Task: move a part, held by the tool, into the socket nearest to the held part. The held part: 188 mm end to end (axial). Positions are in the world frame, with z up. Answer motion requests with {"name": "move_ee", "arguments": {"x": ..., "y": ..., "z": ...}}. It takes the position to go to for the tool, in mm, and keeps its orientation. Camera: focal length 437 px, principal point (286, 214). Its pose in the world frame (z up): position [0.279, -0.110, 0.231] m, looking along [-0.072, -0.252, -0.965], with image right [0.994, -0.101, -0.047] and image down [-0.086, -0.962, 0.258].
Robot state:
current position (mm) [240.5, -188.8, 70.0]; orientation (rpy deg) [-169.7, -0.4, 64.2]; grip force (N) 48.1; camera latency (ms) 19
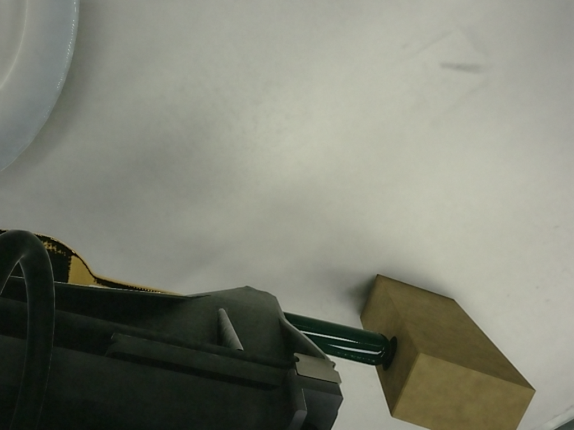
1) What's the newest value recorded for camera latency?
19 ms

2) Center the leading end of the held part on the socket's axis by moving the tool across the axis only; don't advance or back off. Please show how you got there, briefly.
Now at [240.5, -188.8, 70.0]
Move by [-0.1, -0.2, 0.1]
x: 240.5 - 0.1 = 240.4
y: -188.8 - 0.2 = -189.0
z: 70.0 + 0.1 = 70.1
=> {"name": "move_ee", "arguments": {"x": 240.4, "y": -189.0, "z": 70.1}}
